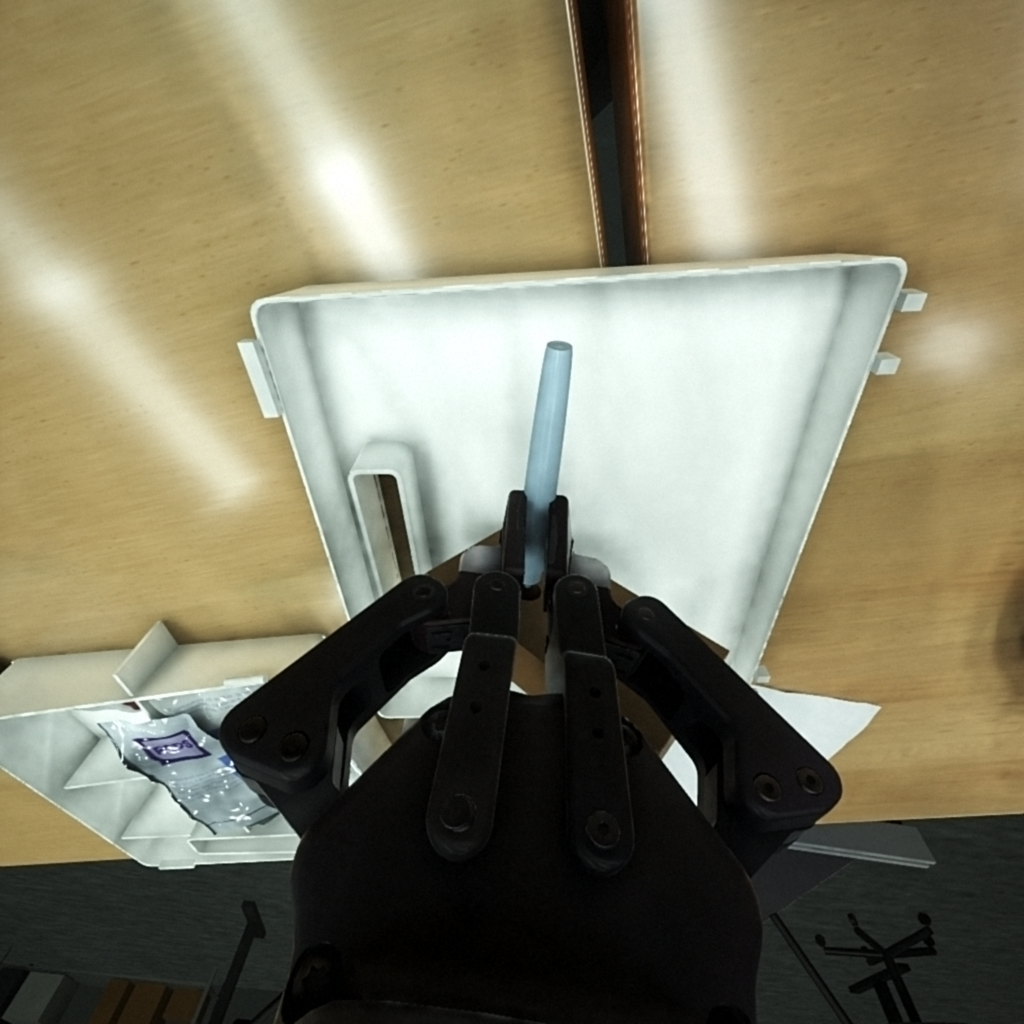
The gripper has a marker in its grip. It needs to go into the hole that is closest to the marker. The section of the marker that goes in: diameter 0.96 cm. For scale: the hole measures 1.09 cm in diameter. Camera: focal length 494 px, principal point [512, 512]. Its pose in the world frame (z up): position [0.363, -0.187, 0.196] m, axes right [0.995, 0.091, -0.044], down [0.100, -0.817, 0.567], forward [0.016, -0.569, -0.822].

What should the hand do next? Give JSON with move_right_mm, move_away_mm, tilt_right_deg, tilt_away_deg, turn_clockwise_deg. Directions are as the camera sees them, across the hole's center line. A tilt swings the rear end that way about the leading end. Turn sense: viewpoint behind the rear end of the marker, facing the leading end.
{"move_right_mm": 0.3, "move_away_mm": -2.1, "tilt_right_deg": 0, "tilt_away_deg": 6, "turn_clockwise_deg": 0}
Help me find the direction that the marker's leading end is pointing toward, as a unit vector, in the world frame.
[0.02, -0.99, -0.10]
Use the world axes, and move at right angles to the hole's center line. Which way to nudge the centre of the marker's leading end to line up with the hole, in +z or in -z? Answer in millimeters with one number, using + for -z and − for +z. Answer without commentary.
-2
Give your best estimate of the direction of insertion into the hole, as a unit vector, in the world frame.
[0.00, -1.00, 0.00]
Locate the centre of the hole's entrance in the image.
[527, 590]
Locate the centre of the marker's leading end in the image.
[527, 586]
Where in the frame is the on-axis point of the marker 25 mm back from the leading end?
[533, 542]
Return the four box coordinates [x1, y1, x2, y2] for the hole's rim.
[514, 581, 541, 600]
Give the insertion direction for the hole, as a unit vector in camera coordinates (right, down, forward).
[-0.09, 0.82, 0.57]
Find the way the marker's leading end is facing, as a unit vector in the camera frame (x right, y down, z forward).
[-0.07, 0.76, 0.65]
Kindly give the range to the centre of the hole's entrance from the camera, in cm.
19.9 cm
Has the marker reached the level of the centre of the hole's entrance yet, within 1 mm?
yes
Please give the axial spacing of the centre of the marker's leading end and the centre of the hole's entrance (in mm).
0
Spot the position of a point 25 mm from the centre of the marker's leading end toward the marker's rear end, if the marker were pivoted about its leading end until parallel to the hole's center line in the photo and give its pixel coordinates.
[534, 537]
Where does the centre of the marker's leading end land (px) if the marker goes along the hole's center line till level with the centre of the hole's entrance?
[527, 587]
